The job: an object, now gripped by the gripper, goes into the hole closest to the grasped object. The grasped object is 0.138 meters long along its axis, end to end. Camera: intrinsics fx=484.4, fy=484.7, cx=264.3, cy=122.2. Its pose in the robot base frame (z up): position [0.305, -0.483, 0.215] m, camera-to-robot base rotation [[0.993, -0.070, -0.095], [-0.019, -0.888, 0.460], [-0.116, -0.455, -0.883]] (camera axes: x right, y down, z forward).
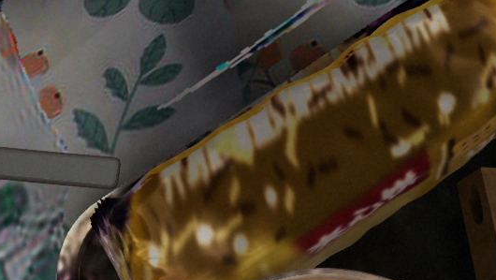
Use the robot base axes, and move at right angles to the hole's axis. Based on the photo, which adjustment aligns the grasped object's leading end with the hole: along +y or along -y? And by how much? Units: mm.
-y, 8.1 mm
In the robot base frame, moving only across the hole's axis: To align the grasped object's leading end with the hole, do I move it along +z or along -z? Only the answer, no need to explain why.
+z
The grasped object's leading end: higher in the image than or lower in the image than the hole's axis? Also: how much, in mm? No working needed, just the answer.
higher, 5.3 mm
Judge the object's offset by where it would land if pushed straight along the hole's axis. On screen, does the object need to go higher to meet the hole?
No
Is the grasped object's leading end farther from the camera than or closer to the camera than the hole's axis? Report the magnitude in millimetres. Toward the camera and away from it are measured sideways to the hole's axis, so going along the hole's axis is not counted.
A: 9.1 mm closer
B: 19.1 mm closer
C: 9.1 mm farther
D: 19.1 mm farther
C
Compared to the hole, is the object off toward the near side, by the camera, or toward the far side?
Toward the far side, 9.1 mm.
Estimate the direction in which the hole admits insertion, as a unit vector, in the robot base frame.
[0.95, 0.00, -0.30]
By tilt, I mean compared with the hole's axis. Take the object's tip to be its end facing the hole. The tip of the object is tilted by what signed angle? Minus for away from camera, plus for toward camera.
-5°
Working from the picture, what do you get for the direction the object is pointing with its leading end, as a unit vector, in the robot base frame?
[0.92, -0.02, -0.39]
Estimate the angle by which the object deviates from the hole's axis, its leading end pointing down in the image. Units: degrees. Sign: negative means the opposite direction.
3
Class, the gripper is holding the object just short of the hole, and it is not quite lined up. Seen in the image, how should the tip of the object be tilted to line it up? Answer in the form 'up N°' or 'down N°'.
up 3°
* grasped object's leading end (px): (119, 173)
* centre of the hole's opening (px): (475, 204)
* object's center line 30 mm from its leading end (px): (26, 164)
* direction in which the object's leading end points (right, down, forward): [0.96, 0.13, 0.25]
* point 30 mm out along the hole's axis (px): (401, 201)
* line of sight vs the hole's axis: 56°
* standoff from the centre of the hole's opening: 131.4 mm
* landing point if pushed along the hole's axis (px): (461, 190)
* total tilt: 6°
